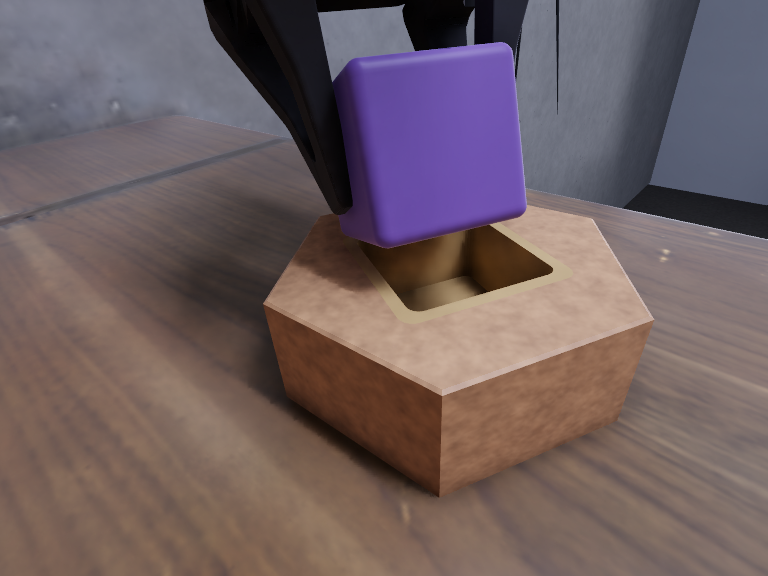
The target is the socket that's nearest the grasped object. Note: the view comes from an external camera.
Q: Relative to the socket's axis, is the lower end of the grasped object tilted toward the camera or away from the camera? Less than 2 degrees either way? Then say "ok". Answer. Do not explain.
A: Toward

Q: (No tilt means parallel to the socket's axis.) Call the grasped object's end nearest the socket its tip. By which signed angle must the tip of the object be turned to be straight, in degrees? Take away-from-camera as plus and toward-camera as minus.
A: +17°

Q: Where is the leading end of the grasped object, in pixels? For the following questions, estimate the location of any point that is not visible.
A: (426,228)

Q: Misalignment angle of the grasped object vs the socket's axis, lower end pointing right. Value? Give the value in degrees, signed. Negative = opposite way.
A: 9

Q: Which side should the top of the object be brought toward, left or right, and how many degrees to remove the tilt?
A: Right, 9°

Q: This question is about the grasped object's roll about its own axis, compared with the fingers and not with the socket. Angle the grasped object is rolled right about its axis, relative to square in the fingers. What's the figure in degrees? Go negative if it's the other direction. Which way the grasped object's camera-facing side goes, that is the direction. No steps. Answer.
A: 1

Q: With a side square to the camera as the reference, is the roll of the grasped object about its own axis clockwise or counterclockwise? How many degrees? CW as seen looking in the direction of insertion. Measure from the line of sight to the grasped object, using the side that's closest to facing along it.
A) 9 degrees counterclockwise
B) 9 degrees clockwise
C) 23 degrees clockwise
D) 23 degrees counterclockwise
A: D

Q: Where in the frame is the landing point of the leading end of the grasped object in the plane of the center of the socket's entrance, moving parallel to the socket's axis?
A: (426,252)

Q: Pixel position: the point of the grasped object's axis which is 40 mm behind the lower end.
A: (403,78)

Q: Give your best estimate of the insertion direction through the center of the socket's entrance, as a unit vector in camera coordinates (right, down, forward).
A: [0.06, 0.83, 0.55]

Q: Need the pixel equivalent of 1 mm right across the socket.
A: 3.4

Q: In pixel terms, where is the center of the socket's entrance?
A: (447,254)

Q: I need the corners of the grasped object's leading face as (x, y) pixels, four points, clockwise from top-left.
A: (342,237), (455,212), (530,216), (382,251)

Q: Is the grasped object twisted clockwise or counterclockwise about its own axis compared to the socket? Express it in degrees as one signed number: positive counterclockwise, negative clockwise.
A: -1

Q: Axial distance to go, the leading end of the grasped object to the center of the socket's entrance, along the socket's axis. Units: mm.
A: 8.1 mm
